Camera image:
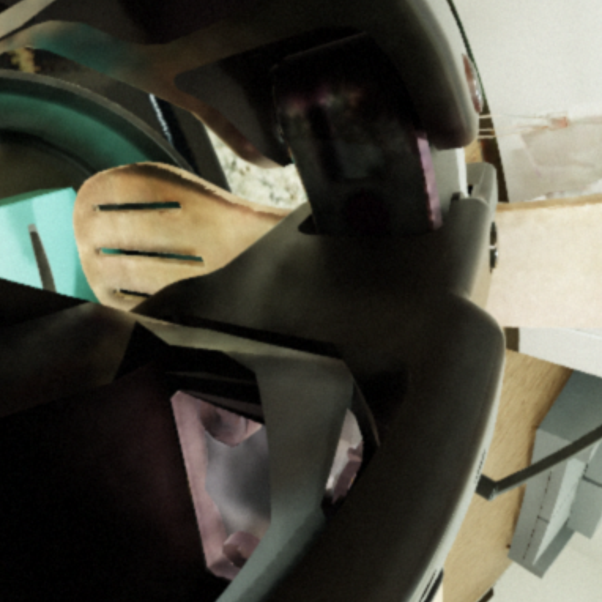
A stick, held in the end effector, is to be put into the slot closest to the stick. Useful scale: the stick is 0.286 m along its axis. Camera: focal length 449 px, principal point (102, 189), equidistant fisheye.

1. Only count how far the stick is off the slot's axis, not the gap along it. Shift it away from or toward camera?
Away
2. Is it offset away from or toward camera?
Toward
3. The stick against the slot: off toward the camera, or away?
toward the camera
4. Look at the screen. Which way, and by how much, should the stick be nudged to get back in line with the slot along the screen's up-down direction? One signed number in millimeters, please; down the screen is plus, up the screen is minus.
+18 mm
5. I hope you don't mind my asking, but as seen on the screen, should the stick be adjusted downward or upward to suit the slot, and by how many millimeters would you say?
Downward, 18 mm
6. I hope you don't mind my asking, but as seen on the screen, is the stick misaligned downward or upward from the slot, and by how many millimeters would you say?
Upward, 18 mm
